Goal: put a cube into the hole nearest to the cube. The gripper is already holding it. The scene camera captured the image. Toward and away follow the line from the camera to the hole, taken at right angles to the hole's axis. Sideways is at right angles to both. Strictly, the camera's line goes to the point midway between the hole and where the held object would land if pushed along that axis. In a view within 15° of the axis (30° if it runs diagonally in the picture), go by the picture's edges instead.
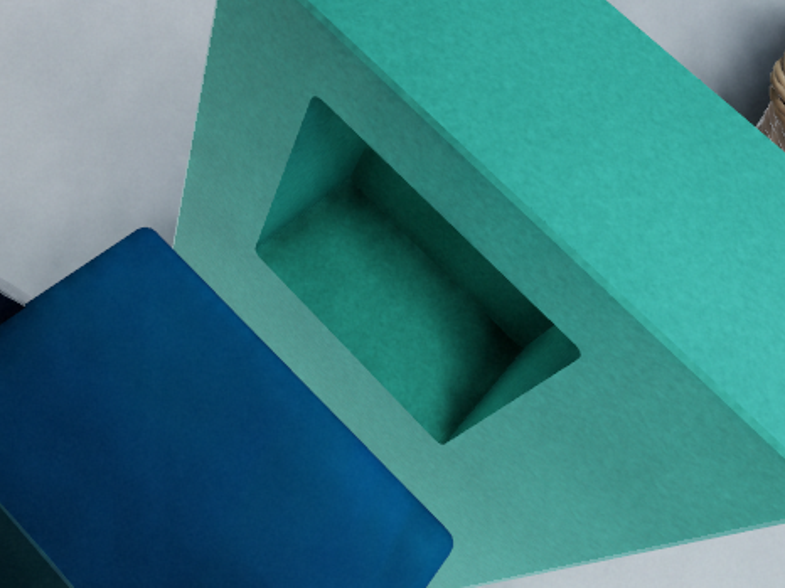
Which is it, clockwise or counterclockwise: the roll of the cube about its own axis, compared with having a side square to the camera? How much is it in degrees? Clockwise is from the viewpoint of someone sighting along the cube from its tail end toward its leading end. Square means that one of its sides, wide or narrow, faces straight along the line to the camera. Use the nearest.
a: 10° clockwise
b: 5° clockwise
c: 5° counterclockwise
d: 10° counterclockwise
c
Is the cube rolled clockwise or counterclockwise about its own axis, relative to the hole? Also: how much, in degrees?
counterclockwise, 1°
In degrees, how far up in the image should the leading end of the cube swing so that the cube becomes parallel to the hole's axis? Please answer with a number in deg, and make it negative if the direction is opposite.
-1
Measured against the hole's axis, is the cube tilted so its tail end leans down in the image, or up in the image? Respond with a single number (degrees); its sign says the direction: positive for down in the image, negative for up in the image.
1
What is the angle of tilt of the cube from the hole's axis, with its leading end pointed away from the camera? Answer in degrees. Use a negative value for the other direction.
1
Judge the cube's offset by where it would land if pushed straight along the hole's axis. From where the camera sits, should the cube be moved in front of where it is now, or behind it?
behind
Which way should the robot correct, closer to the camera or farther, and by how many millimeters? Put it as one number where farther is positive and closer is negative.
+5.4 mm
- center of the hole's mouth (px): (385, 292)
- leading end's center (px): (260, 430)
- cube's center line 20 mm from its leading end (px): (140, 548)
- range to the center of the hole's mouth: 12.6 cm
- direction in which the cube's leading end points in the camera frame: [0.62, -0.51, 0.59]
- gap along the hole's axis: 0.0323 m
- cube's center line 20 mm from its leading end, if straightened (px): (138, 547)
